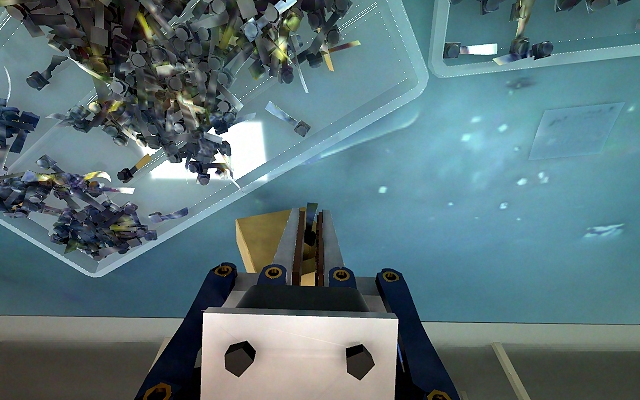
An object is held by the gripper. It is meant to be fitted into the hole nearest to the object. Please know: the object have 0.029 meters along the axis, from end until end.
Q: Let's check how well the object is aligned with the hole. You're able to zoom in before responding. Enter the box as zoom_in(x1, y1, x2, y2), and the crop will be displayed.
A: zoom_in(260, 180, 360, 280)
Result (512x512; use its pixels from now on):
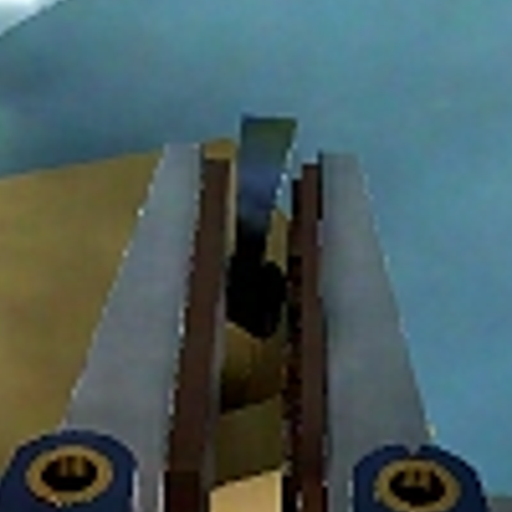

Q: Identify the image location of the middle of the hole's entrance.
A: (231, 367)

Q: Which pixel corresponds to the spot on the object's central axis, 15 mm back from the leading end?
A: (269, 214)

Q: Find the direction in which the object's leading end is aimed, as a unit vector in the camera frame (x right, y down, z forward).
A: [-0.15, 0.84, 0.52]

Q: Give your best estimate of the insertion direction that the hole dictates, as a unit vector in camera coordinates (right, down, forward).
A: [-0.13, 0.82, 0.56]

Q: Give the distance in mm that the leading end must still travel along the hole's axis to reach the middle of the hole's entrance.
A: 9.5 mm

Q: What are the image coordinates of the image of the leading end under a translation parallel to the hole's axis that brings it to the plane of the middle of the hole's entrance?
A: (242, 374)

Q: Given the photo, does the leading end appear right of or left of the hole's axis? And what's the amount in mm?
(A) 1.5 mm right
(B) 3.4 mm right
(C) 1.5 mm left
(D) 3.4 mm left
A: A

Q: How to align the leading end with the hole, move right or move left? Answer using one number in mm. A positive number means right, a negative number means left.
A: -1.5
